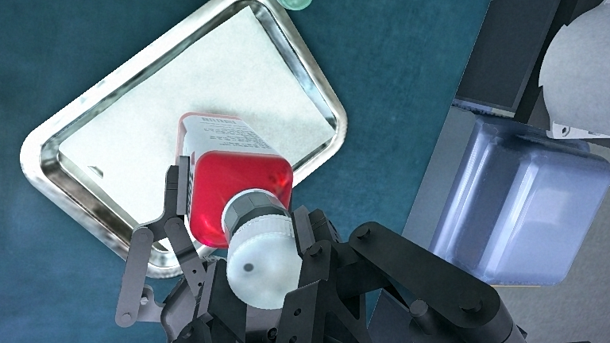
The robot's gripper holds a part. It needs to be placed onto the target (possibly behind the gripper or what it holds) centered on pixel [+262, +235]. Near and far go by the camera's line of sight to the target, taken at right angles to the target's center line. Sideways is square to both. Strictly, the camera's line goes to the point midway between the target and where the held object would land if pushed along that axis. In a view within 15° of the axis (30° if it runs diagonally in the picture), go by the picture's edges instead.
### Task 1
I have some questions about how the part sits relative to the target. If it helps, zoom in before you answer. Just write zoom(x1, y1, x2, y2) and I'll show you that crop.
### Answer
zoom(210, 170, 350, 310)
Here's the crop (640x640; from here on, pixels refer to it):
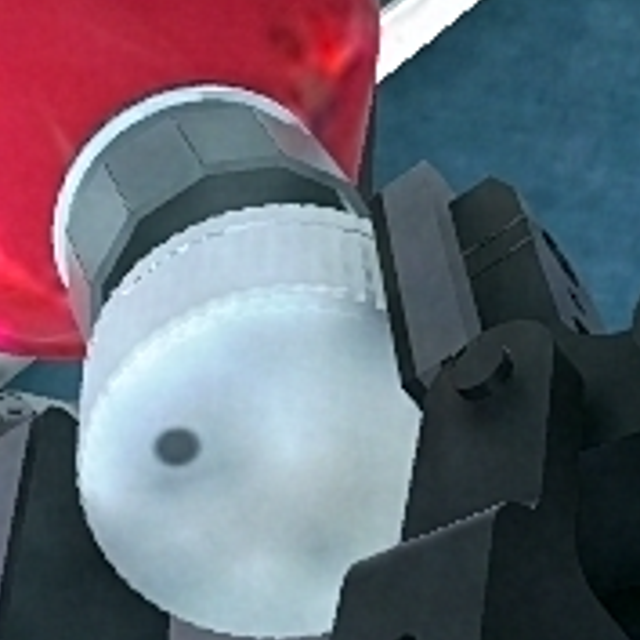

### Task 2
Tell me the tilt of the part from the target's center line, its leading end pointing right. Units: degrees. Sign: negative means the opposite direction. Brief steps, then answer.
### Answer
Leading end at (280, 374)
10 mm back along its center line: (285, 429)
If it were straight, that would be at (309, 425)
The difference has a component of 22.6 px left
At about 10.1 px/mm, that's 22.6 / 10.1 = 2.2 mm
Its rear end leans asin(2.2 / 10) = 13° that way, so its leading end points right
Final answer: 13

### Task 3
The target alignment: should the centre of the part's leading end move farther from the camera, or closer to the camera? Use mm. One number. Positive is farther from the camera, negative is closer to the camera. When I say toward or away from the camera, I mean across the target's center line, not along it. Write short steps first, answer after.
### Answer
Leading end at (280, 374), target at (242, 300)
Gap along the axis ≈ 13.3 mm
Pushed straight on, it lands at (247, 313)
Its miss has a component of 13.8 px farther from the camera
Scale that way ≈ 7.55 px/mm
Offset = 13.8 / 7.55 = 1.8 mm
Final answer: -1.8
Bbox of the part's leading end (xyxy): [84, 200, 471, 535]
